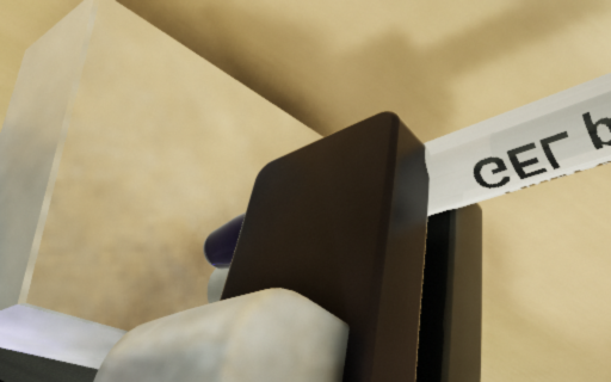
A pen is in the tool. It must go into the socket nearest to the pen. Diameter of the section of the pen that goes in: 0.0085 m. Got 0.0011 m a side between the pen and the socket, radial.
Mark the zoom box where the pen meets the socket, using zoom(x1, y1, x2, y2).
zoom(60, 92, 350, 382)
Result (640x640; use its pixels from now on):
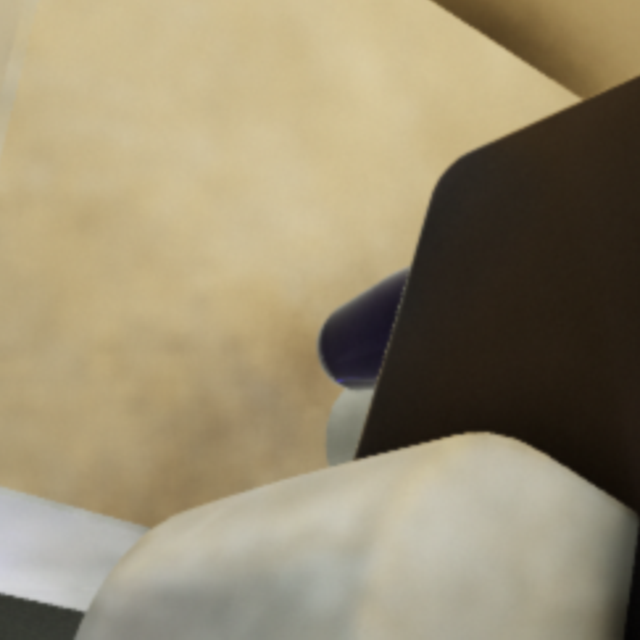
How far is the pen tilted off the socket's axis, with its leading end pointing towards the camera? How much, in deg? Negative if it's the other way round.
1
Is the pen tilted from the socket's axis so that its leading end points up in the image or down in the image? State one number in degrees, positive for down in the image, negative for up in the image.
0
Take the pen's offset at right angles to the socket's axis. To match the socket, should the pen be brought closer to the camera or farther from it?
Farther
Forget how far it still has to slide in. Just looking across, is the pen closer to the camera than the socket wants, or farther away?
closer
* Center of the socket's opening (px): (384, 452)
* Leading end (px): (338, 354)
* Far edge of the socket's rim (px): (434, 434)
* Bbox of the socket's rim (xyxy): [325, 378, 438, 529]
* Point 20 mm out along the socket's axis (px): (605, 390)
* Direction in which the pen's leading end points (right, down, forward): [-0.76, 0.28, 0.59]
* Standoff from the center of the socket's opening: 2.2 mm
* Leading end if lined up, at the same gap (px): (406, 446)
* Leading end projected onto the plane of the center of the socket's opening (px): (317, 361)
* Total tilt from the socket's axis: 1°
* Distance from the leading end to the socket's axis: 8.2 mm
